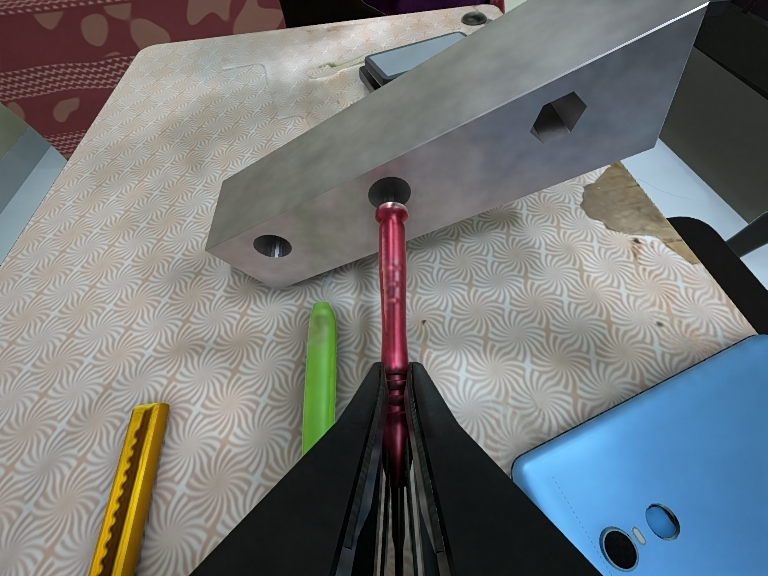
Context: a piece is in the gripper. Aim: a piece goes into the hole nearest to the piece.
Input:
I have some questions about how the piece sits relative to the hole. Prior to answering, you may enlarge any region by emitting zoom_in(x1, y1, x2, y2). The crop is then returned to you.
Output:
zoom_in(290, 140, 500, 350)
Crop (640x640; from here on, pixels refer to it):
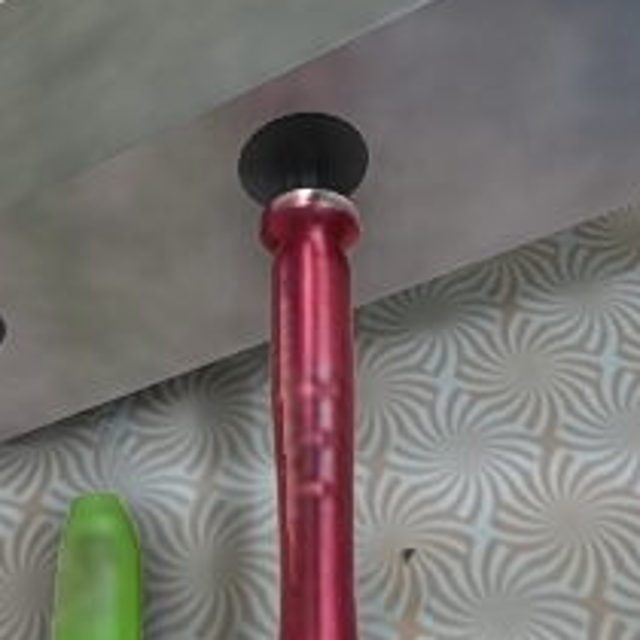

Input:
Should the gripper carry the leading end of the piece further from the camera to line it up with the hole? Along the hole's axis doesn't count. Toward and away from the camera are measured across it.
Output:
No

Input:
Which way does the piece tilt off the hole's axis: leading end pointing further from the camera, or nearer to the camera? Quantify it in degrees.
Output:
Nearer, 6°

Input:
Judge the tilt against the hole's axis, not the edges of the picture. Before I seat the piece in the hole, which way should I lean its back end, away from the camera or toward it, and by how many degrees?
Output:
Toward the camera, by 6 degrees.

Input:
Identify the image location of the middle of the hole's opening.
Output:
(303, 166)

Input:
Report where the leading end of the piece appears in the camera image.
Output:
(309, 215)

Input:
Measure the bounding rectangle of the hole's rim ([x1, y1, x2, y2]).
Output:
[237, 112, 369, 214]

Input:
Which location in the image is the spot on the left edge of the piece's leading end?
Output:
(260, 219)

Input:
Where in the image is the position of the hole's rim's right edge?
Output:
(369, 155)

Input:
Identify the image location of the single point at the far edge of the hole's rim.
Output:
(310, 213)

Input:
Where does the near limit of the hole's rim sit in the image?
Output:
(295, 112)

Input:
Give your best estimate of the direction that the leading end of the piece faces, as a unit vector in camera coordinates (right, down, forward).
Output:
[-0.01, -0.92, 0.40]

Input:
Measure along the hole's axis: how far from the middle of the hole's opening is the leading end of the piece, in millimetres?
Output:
7.3 mm

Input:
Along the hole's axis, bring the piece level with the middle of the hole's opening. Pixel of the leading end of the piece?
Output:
(304, 177)

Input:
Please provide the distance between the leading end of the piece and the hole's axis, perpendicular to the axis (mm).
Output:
2.0 mm
